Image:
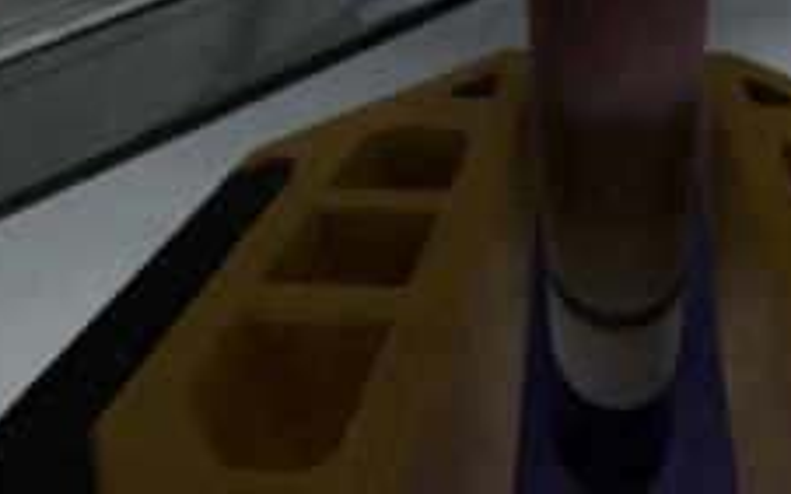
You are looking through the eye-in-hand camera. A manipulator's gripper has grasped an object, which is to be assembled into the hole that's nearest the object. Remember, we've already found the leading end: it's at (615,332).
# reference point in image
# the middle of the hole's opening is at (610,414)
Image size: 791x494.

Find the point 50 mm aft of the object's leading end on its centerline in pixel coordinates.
(616,115)

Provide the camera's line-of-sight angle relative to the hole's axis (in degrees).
22 degrees

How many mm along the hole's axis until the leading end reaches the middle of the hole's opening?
20 mm

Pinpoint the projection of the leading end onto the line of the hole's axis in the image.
(620,347)

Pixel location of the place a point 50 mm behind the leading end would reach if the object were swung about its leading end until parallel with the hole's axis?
(649,108)

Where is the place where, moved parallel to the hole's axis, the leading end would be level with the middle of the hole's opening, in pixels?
(605,398)

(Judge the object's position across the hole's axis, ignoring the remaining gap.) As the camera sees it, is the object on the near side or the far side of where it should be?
the far side

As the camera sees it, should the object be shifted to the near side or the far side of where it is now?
the near side

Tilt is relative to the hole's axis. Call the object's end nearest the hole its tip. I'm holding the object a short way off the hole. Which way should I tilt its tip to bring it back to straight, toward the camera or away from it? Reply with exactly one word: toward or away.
toward

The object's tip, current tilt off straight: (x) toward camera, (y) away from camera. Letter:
y

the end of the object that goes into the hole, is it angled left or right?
right

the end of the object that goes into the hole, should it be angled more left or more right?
left

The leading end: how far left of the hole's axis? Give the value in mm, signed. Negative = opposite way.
1
